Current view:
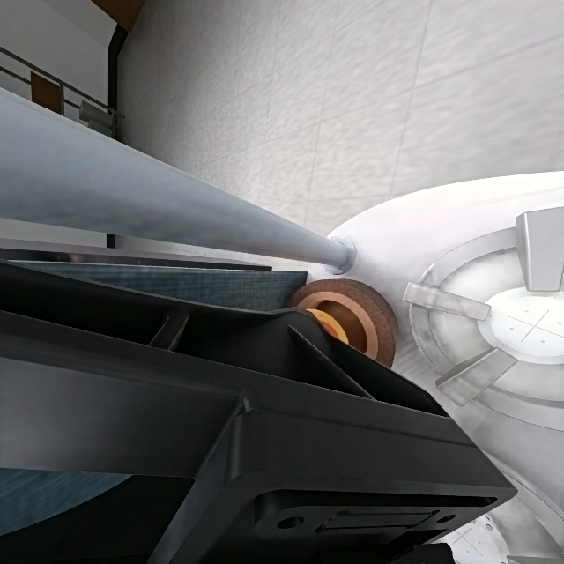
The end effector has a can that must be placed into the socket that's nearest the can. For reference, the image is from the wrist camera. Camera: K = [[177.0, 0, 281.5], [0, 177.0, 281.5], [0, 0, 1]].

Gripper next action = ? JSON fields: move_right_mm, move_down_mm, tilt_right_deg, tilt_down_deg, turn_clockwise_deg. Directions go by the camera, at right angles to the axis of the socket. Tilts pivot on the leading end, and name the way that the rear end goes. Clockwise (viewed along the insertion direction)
{"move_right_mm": 2.5, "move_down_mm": -1.9, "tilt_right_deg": 2, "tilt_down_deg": 4, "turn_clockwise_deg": 0}
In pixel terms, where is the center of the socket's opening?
x=327, y=335
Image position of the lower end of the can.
x=313, y=345
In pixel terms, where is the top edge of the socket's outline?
x=328, y=299
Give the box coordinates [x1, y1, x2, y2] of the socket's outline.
[297, 299, 366, 373]
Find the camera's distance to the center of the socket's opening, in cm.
17.3 cm
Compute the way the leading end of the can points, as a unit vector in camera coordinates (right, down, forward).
[0.62, 0.04, 0.78]
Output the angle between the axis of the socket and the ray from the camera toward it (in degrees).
28
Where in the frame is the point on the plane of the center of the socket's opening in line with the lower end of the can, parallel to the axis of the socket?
x=325, y=337
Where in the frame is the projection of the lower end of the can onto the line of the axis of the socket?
x=316, y=343
